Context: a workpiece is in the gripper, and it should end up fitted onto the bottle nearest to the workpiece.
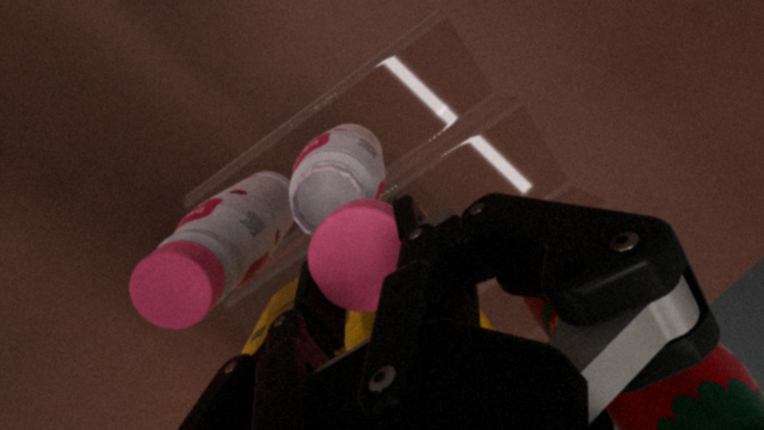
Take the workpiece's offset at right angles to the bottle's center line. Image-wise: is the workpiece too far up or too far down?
Too far down
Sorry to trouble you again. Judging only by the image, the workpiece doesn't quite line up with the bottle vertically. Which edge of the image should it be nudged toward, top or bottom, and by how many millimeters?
Top, 11.1 mm
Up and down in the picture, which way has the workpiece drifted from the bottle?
Down
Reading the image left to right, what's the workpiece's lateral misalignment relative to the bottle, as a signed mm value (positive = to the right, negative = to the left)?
+18.8 mm
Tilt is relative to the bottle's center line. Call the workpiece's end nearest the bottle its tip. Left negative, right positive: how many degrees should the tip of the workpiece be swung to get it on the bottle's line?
-6°
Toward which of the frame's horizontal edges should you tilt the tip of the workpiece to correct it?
Toward the top edge
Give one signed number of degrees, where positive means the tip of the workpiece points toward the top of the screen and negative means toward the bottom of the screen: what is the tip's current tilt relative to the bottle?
-3
